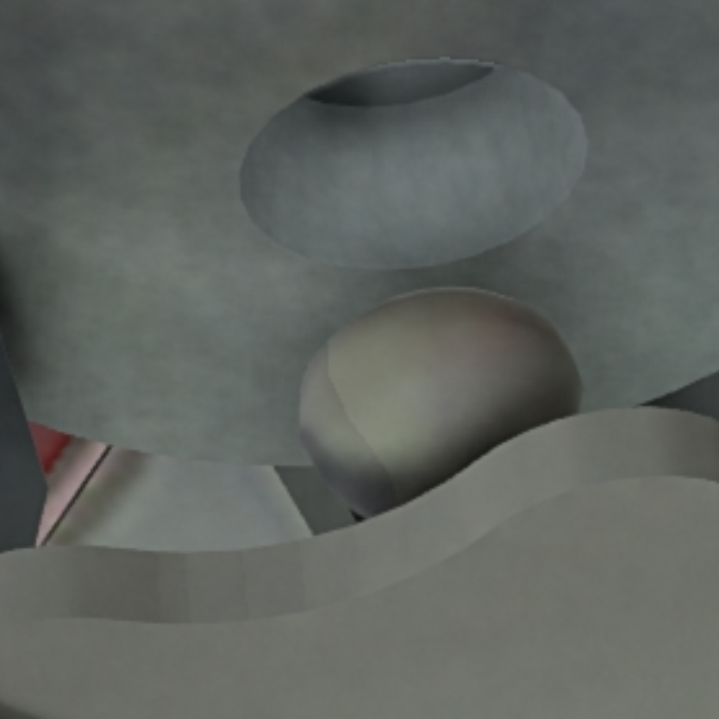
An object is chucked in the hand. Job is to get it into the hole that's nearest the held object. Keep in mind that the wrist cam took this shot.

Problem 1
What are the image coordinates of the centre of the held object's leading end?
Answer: [429, 338]
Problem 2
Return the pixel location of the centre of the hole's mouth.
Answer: [414, 169]
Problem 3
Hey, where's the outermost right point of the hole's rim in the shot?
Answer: [588, 142]
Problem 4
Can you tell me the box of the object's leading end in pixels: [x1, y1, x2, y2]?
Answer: [311, 261, 545, 409]
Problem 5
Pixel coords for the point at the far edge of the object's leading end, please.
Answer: [439, 406]
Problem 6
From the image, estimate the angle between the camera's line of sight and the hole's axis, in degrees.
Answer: 54
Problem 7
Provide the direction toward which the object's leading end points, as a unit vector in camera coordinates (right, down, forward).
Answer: [-0.16, -0.65, 0.75]
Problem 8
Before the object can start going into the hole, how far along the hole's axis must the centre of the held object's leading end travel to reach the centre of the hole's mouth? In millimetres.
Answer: 3 mm
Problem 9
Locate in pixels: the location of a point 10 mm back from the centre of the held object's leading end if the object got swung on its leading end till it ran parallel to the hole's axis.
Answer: [459, 544]
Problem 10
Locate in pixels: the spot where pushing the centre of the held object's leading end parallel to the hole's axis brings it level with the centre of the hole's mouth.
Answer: [421, 282]
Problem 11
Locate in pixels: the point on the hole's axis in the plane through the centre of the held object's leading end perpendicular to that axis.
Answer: [423, 226]
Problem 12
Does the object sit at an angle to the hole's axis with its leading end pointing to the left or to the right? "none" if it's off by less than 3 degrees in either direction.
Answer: none
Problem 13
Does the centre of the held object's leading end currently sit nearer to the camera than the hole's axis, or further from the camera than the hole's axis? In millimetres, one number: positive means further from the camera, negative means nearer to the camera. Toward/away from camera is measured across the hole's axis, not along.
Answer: 9
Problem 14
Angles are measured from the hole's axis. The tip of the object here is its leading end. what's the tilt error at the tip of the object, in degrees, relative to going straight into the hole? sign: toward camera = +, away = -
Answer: -5°
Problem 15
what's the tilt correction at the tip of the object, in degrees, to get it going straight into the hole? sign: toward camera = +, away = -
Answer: +5°
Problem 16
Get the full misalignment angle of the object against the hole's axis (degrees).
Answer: 5
